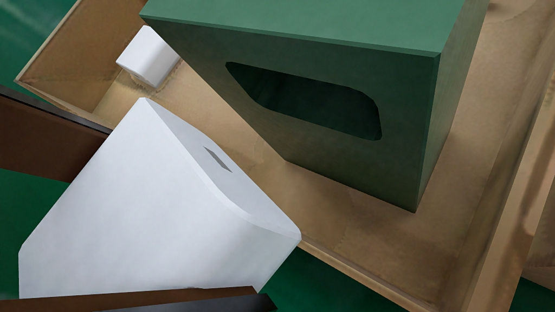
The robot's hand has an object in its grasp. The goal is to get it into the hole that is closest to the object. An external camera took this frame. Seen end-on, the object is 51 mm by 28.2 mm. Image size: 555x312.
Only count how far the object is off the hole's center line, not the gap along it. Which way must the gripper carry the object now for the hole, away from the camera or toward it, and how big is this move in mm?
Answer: Away from the camera, 16.4 mm.

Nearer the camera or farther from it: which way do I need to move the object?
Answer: Farther from it.

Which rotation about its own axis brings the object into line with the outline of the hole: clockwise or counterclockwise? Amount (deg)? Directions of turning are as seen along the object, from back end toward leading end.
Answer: 7° clockwise

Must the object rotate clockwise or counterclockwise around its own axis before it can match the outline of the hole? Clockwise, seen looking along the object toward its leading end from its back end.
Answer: Clockwise

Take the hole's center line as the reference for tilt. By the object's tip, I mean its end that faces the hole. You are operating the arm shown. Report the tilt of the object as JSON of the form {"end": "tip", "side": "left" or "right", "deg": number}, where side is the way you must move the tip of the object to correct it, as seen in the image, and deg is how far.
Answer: {"end": "tip", "side": "left", "deg": 10}

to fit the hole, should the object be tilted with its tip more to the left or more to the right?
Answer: left

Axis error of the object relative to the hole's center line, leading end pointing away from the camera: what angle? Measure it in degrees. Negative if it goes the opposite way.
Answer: -12

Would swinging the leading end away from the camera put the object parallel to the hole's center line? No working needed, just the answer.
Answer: Yes

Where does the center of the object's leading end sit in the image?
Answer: (217, 158)

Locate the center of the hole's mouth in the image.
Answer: (299, 101)

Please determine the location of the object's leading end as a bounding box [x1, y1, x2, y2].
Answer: [144, 95, 303, 235]

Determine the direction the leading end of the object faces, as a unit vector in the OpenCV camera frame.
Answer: [0.63, -0.78, -0.01]

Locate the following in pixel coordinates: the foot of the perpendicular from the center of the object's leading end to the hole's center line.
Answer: (255, 183)
